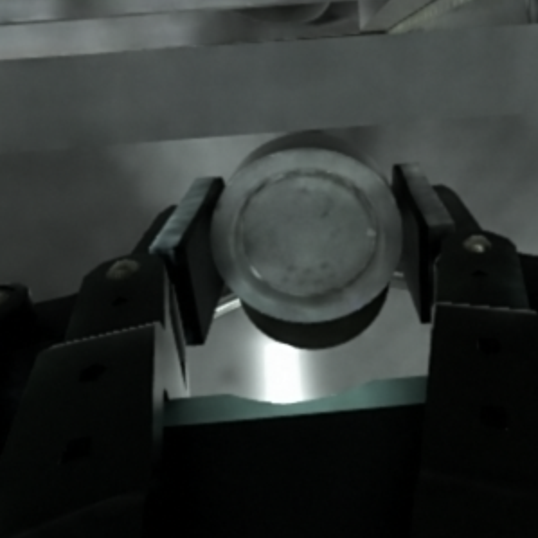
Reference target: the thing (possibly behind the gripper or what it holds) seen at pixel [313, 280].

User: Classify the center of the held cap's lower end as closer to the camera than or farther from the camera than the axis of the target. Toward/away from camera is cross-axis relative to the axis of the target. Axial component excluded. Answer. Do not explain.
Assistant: Closer
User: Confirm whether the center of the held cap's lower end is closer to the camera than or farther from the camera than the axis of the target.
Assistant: Closer
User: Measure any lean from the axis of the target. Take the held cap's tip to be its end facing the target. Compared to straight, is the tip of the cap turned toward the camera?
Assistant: Yes
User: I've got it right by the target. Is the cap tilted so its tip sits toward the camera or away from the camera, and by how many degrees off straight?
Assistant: Tip toward the camera, 8°
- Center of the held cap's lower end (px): (309, 216)
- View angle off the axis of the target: 24 deg
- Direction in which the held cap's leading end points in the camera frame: [-0.05, -0.32, 0.95]
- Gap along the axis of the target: 9.9 mm
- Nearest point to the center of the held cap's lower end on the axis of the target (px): (313, 296)
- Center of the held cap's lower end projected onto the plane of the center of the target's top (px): (309, 205)
